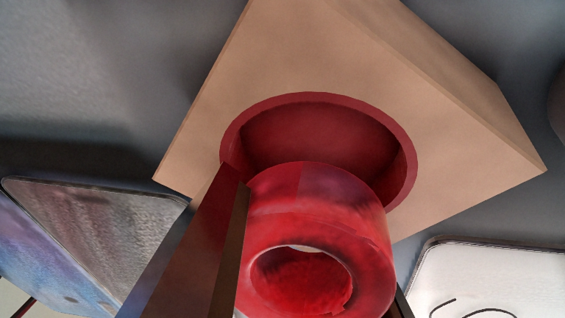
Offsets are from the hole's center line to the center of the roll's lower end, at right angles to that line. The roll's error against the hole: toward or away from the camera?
Away
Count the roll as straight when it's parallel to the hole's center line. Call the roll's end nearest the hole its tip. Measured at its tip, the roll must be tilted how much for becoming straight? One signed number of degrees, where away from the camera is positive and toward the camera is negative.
-14°
